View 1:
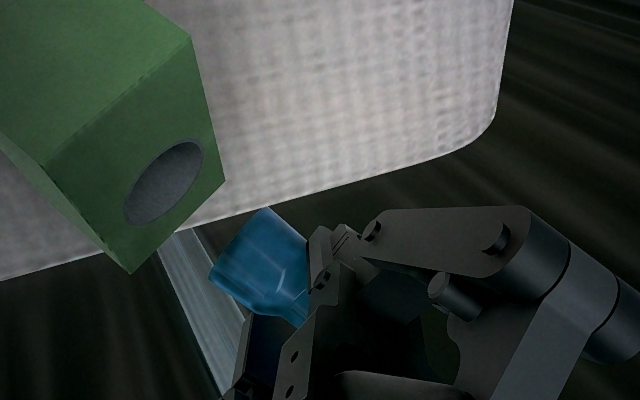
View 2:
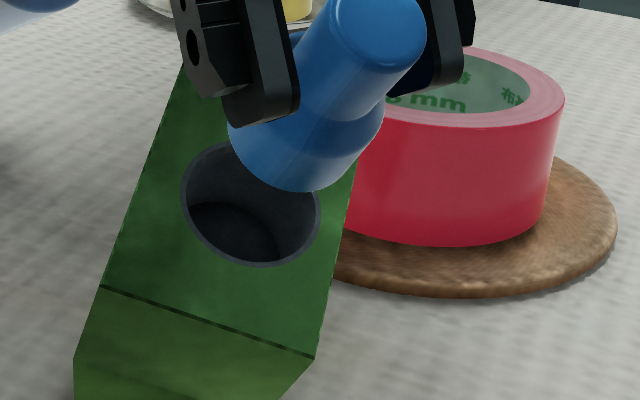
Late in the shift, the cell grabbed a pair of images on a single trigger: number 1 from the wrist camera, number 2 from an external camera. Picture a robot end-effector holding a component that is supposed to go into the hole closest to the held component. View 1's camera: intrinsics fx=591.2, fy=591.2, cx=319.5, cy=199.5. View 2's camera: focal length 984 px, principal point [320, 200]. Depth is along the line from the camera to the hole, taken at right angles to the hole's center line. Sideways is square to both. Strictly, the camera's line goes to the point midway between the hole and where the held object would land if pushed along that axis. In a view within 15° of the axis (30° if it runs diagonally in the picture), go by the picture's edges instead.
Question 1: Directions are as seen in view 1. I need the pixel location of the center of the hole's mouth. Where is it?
[165, 183]
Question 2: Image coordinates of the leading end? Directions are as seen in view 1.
[238, 242]
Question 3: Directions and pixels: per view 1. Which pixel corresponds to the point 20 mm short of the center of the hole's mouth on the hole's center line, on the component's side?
[210, 219]
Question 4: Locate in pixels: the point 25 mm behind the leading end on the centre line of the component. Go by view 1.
[301, 292]
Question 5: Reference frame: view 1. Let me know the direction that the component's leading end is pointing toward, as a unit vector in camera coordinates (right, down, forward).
[-0.79, -0.61, 0.07]
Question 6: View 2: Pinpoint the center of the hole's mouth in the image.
[252, 201]
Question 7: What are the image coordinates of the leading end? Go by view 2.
[292, 128]
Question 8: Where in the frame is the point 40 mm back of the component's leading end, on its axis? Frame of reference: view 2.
[364, 39]
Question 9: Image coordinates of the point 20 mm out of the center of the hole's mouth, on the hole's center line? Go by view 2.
[276, 157]
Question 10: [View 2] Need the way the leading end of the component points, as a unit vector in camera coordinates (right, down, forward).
[-0.34, 0.33, 0.88]
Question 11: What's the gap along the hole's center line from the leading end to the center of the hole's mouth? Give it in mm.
31.7 mm
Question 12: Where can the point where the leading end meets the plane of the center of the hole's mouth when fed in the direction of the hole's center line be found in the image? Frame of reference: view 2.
[251, 201]
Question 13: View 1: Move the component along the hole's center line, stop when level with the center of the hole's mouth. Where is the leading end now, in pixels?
[165, 183]
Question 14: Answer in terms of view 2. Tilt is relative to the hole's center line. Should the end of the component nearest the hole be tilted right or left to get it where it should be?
right
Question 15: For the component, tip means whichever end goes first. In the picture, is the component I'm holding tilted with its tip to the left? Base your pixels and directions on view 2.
Yes
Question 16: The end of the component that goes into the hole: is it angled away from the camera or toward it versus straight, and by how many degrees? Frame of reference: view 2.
Away from the camera, 9°
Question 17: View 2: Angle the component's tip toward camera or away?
toward
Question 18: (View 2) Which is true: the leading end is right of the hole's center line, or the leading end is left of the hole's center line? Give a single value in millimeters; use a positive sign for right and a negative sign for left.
-0.1
